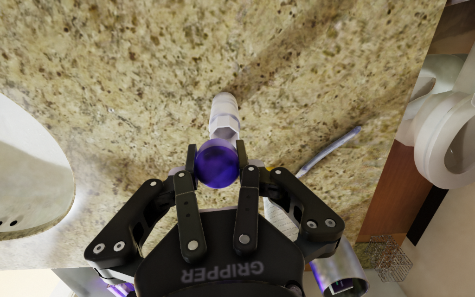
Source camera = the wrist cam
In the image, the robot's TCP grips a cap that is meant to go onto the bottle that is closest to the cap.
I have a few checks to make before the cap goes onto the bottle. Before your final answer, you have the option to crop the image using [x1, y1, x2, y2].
[180, 100, 290, 210]
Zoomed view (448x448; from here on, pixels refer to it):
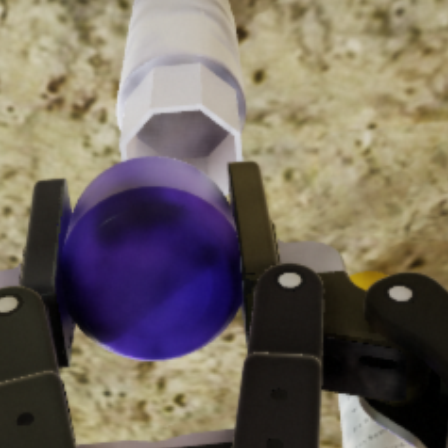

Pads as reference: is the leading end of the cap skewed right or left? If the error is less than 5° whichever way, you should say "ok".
ok

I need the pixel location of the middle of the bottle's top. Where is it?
[182, 160]

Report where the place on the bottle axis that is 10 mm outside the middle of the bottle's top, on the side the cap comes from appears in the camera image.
[181, 180]

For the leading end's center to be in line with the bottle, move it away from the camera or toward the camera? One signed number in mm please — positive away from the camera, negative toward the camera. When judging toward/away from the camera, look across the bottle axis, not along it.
-5.2

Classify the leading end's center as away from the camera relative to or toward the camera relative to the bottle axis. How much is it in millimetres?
away, 5.2 mm

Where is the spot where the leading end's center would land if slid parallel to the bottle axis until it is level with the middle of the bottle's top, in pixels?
[156, 178]

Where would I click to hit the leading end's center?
[153, 233]

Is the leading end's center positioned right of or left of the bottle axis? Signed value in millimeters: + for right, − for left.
-6.0

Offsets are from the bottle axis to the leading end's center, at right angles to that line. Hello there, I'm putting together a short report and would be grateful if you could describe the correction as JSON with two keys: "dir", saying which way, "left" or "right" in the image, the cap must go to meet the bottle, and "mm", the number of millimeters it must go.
{"dir": "right", "mm": 6.0}

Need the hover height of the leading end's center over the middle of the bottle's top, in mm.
25.8 mm

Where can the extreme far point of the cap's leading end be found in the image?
[150, 308]

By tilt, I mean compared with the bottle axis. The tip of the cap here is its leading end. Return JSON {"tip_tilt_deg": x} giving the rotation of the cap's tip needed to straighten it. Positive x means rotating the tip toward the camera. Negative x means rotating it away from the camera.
{"tip_tilt_deg": 14}

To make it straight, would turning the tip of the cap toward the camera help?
Yes
